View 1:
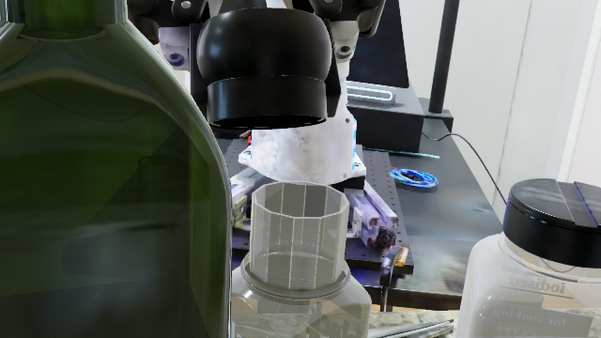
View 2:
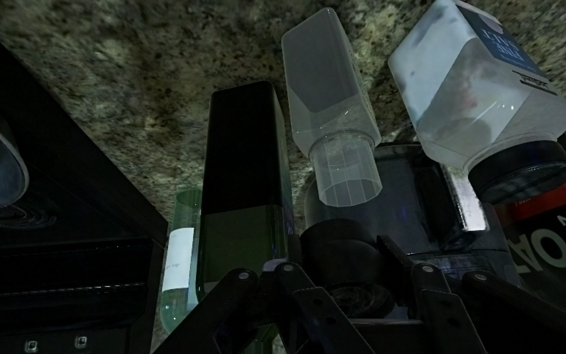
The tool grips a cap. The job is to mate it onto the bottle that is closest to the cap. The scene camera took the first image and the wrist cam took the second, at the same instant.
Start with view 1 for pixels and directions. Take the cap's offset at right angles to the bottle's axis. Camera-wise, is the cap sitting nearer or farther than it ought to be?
nearer

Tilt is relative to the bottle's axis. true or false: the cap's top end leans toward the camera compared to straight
false

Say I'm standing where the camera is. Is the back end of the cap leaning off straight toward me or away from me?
Away

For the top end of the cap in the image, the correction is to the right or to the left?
right

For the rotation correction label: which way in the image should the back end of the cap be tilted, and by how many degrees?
Right, 6°

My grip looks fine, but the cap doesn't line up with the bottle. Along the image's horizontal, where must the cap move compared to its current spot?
To the right of it.

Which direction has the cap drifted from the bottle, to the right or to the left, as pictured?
It has drifted to the left.
